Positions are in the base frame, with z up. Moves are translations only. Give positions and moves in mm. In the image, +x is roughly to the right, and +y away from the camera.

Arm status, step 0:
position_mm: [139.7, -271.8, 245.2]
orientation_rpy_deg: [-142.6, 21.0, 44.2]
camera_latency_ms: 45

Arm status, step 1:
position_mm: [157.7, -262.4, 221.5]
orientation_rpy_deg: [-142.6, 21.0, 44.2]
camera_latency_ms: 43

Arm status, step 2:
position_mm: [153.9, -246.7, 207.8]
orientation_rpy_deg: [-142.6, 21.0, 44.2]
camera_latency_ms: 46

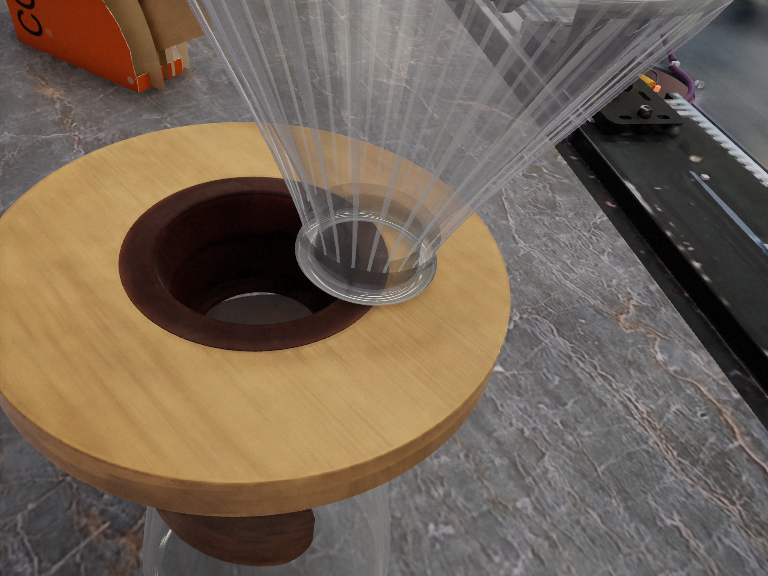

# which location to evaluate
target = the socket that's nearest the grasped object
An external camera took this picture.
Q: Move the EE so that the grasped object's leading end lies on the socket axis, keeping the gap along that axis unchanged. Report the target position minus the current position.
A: [-25.0, 2.6, 0.0]

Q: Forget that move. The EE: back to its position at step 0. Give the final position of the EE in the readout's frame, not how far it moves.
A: [139.7, -271.8, 245.2]
